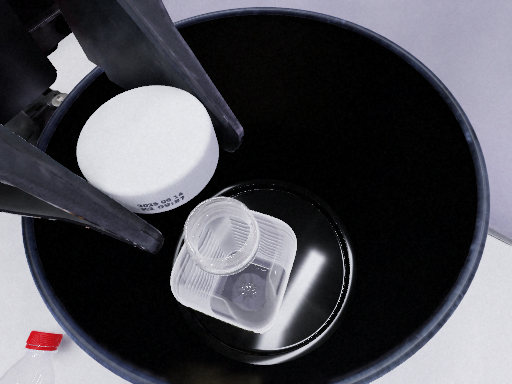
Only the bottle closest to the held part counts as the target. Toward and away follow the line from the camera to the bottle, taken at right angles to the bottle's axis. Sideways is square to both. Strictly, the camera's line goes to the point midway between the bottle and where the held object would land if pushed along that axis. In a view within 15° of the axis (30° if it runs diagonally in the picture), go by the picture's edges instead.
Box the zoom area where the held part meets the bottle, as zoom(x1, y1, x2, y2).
zoom(60, 20, 320, 280)
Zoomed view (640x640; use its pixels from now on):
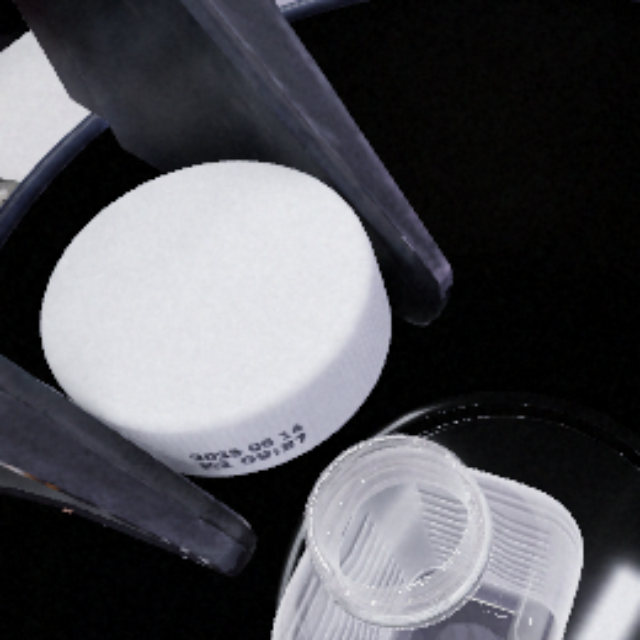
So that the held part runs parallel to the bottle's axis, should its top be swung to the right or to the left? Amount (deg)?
0 deg
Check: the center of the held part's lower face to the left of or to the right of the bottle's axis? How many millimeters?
7.1 mm left
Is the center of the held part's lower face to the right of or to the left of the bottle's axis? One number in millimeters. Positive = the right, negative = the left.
-7.1
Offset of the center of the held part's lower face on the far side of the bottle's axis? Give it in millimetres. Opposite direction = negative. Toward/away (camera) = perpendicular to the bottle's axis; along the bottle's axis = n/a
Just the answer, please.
7.4
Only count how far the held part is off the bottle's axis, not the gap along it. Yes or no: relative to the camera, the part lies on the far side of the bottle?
Yes
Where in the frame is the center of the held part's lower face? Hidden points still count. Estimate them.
(242, 338)
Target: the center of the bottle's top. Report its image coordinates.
(390, 509)
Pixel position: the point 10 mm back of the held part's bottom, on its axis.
(212, 292)
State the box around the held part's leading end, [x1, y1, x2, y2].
[92, 222, 390, 477]
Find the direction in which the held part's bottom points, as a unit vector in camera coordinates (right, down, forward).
[0.06, 0.44, 0.89]
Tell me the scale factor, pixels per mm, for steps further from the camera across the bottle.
4.5
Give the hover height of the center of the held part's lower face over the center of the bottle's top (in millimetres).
60.0
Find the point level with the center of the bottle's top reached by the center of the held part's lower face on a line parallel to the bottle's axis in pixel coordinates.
(344, 498)
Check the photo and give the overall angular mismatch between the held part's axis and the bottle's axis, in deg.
0
